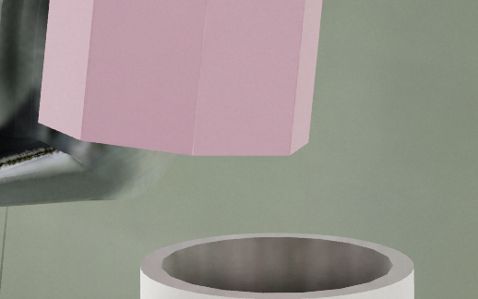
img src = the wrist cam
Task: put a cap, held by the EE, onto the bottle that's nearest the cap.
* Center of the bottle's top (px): [176, 133]
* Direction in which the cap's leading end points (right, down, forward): [0.00, -1.00, -0.01]
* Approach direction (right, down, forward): [0.09, -1.00, -0.01]
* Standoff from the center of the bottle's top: 13 mm
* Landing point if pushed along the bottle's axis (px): [290, 112]

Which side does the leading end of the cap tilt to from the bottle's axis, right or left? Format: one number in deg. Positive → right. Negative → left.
-6

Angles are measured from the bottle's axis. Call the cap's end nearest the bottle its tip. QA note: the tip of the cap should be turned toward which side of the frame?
Right

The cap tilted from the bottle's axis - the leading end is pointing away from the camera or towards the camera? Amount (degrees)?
0°

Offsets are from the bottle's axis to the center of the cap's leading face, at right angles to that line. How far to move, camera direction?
20 mm toward the camera.

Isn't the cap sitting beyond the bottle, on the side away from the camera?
Yes
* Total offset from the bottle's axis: 22 mm
